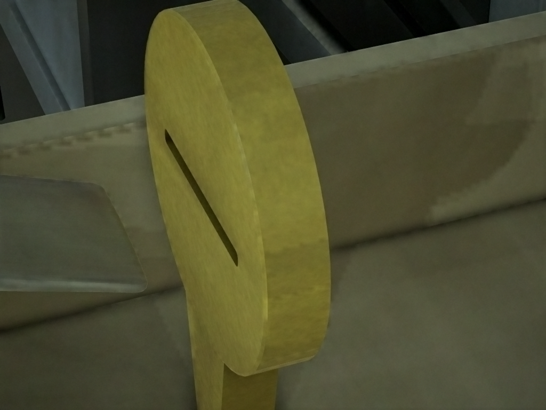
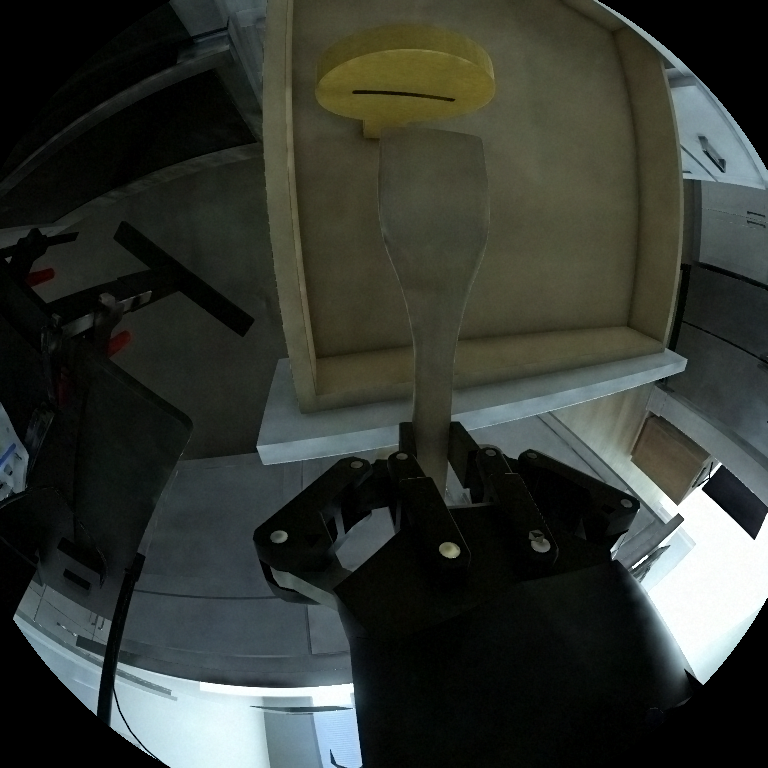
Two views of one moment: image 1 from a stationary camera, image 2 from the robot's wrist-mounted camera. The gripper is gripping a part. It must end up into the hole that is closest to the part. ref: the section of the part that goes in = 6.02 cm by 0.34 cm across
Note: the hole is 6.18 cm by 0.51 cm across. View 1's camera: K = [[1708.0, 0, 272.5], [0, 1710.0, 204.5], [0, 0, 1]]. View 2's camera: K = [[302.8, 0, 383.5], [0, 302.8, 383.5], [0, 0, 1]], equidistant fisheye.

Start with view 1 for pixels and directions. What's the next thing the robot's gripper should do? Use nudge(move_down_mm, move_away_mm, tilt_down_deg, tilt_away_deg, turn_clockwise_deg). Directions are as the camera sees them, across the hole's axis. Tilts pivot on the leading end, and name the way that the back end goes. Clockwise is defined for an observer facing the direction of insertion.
nudge(-6.4, 12.3, 15, 4, 10)
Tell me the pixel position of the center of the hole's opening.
(199, 194)
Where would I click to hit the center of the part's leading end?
(127, 235)
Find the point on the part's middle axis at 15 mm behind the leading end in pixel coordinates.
(71, 233)
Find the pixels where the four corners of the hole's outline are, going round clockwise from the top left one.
(164, 126), (237, 254), (238, 269), (165, 140)
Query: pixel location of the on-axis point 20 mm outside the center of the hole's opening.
(129, 210)
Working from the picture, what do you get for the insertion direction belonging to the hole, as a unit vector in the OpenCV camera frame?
[0.93, -0.21, 0.28]
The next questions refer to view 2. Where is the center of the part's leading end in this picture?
(432, 129)
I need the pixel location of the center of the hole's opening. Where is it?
(405, 94)
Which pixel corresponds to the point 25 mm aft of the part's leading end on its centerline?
(434, 163)
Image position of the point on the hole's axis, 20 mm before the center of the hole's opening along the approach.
(407, 121)
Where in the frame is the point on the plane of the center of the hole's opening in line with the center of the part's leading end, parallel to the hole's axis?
(429, 94)
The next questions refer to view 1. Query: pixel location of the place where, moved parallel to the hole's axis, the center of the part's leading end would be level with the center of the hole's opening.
(215, 215)
